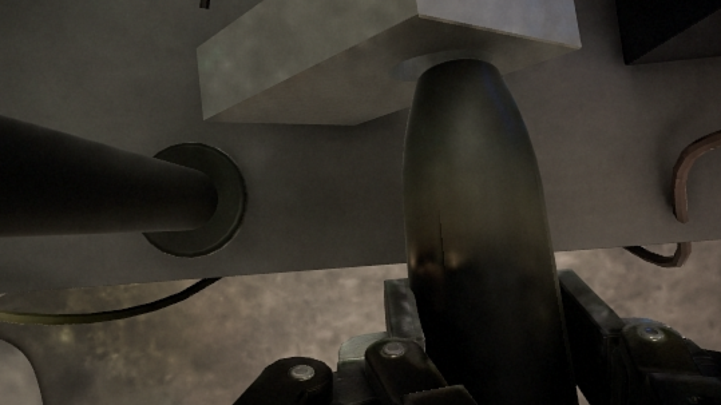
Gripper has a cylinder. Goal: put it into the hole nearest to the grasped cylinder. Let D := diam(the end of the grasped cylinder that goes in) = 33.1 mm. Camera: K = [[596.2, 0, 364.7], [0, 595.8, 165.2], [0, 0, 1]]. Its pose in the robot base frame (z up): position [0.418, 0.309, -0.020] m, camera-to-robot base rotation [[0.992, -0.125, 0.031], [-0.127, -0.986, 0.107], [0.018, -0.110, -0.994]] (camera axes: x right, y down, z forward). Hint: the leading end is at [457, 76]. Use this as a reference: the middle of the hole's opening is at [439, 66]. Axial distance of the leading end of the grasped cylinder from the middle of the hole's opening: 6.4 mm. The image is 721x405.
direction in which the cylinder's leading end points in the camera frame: [-0.05, -0.94, 0.34]
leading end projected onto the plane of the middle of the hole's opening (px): [454, 56]
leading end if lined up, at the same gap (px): [442, 86]
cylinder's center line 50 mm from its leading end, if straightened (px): [481, 242]
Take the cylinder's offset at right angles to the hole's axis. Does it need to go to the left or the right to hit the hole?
left
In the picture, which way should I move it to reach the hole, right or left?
left
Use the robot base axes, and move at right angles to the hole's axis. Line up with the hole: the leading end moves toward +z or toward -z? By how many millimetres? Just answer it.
-z, 10.4 mm
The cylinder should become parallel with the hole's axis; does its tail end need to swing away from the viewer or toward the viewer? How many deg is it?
away, 15°
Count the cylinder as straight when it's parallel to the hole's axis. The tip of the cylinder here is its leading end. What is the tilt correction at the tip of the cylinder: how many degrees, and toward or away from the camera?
15° toward the camera
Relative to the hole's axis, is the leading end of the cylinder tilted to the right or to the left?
right
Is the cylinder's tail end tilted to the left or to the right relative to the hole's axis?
left
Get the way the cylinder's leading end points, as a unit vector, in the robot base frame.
[0.08, 0.97, -0.24]
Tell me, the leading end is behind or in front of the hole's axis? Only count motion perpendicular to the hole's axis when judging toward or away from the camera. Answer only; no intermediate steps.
in front
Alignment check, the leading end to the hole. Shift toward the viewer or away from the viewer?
away
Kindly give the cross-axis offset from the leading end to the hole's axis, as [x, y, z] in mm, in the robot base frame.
[-2.9, 0.0, -10.4]
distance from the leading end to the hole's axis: 10.8 mm
